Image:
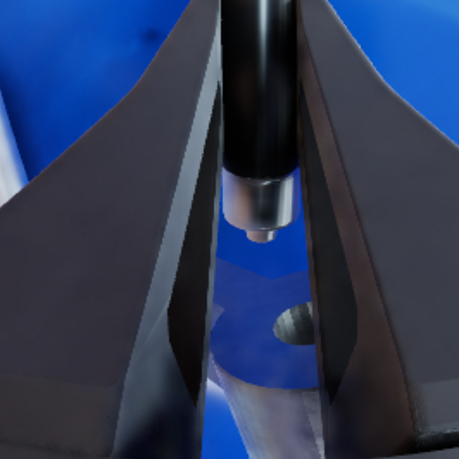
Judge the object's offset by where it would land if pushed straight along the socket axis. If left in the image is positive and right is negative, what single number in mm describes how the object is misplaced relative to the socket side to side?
+4.1 mm

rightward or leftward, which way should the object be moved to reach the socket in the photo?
rightward

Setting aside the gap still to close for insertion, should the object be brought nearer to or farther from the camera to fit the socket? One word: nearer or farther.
farther

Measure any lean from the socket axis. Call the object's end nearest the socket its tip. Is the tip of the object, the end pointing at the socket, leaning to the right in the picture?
No
